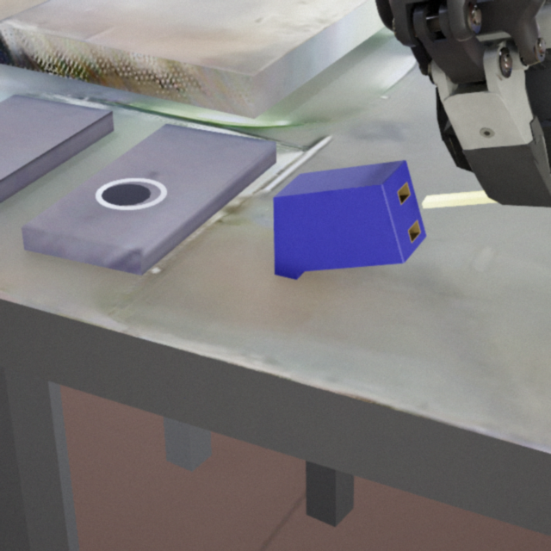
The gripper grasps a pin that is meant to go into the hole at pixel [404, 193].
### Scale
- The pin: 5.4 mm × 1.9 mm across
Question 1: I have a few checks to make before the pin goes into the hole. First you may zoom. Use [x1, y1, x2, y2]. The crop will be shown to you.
[380, 110, 530, 260]
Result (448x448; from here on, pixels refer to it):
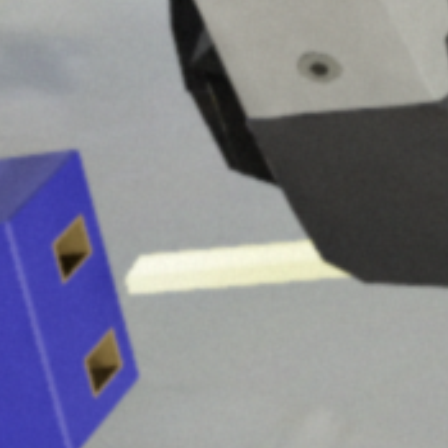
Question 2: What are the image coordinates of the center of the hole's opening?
(72, 248)
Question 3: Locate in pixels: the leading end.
(135, 274)
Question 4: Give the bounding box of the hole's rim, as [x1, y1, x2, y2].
[54, 217, 89, 279]
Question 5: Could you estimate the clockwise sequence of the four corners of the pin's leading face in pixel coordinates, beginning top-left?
(140, 255), (145, 270), (129, 294), (125, 279)
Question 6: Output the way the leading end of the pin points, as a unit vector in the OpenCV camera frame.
[-0.86, 0.05, 0.51]
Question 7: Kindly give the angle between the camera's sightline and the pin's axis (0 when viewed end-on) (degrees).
66°
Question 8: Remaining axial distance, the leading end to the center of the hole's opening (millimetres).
2 mm
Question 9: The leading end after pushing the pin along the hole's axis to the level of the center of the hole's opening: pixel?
(115, 276)
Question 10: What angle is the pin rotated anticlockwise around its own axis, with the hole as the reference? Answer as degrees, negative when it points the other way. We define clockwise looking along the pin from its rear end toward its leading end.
+6
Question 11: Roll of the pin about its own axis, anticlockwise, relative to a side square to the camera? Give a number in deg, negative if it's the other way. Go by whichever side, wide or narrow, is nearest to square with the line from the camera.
+27
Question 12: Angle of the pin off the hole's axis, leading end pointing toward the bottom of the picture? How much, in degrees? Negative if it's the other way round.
-1
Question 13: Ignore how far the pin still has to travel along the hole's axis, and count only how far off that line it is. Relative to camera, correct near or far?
Near
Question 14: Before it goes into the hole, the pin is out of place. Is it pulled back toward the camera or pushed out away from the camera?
Pushed out
